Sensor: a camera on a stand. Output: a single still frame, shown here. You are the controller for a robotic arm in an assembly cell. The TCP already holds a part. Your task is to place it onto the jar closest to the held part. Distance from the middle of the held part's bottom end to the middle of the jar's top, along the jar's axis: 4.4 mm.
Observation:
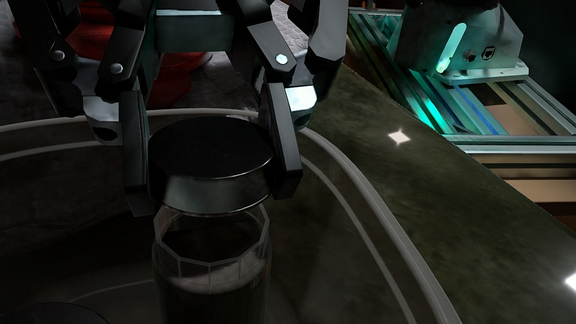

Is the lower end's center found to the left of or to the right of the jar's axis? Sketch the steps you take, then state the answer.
Lower end at [213, 178], jar at [212, 220]
Gap along the axis ≈ 4.4 mm
Pushed straight on, it lands at [214, 187]
Its miss has a component of 2.0 px to the right
Scale that way ≈ 2.94 px/mm
Offset = 2.0 / 2.94 = 0.7 mm
Answer: right
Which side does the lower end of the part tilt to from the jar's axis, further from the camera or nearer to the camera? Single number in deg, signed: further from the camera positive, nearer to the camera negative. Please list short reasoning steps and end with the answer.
If it were straight, the part would be seen about 50° from end-on
It's seen about 56° from end-on
Its tail end leans 56 - 50 = 6° further from the camera, so its lower end points nearer to the camera
Answer: -6
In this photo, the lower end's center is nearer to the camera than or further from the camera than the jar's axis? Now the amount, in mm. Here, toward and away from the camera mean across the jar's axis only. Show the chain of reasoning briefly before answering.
Lower end at [213, 178], jar at [212, 220]
Gap along the axis ≈ 4.4 mm
Pushed straight on, it lands at [214, 187]
Its miss has a component of 32.7 px further from the camera
Scale that way ≈ 2.0 px/mm
Offset = 32.7 / 2.0 = 16.4 mm
Answer: 16.4 mm further
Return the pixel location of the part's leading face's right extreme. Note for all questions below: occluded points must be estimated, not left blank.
[276, 175]
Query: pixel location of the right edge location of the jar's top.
[269, 217]
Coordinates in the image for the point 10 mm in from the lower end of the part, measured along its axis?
[213, 153]
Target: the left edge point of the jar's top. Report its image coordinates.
[153, 222]
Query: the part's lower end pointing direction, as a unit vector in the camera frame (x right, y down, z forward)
[-0.06, 0.85, 0.52]
